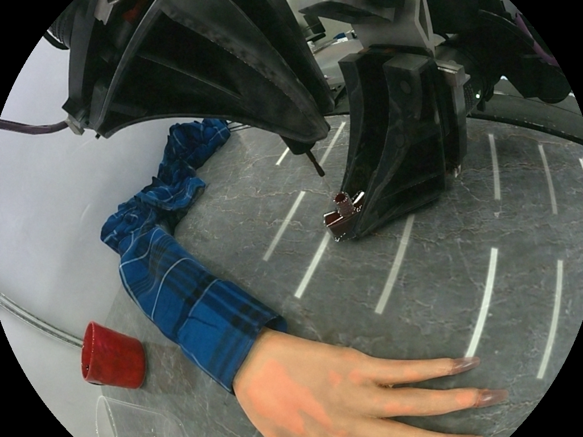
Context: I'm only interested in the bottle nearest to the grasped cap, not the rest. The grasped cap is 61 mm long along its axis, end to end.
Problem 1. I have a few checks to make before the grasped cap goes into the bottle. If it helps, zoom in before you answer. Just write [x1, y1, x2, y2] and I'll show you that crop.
[290, 130, 390, 230]
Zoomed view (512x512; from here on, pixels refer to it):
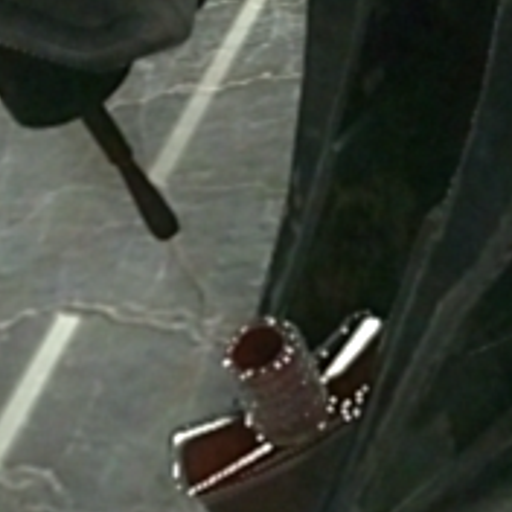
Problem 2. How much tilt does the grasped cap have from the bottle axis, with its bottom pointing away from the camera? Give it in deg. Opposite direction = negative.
0
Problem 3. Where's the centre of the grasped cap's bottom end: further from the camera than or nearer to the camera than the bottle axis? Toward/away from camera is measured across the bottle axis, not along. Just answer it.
Further
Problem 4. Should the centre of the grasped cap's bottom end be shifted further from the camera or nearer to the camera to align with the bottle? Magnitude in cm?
Nearer, 0.22 cm
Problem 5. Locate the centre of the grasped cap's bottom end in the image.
[168, 233]
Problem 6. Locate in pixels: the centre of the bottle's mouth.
[257, 347]
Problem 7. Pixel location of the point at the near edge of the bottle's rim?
[267, 365]
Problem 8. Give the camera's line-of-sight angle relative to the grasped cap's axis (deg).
50 degrees
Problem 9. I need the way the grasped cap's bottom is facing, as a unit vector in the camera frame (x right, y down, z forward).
[0.50, 0.51, 0.69]
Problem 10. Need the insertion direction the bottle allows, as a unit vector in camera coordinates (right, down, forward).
[0.49, 0.52, 0.70]
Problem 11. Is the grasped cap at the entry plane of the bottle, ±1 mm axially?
No
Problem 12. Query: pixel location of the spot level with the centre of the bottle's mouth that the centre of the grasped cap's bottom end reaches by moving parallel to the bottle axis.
[234, 346]
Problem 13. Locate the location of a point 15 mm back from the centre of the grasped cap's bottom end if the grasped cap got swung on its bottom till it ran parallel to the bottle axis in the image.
[114, 144]
